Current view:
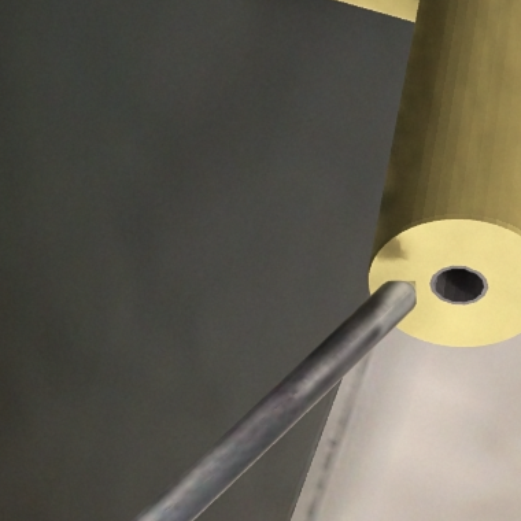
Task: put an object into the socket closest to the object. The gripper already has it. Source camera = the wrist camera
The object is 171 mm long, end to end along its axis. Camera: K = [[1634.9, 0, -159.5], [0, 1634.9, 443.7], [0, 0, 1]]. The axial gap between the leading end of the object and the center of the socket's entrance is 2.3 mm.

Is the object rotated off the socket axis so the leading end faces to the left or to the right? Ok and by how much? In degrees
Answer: Right, 25°
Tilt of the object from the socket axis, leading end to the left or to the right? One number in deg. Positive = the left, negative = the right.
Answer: -25
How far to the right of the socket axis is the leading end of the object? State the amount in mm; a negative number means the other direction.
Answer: -4
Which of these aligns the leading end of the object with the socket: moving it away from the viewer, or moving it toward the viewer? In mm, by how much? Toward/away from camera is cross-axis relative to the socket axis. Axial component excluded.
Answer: Away, 2 mm
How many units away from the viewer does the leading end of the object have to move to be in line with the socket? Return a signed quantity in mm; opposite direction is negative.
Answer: 2
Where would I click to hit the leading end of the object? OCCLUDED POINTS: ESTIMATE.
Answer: (415, 280)
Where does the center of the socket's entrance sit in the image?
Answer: (458, 285)
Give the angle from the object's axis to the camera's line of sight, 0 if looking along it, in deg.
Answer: 46°
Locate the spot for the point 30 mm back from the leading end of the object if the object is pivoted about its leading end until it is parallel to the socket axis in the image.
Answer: (377, 508)
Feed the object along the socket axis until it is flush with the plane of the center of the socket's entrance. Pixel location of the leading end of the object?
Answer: (417, 264)
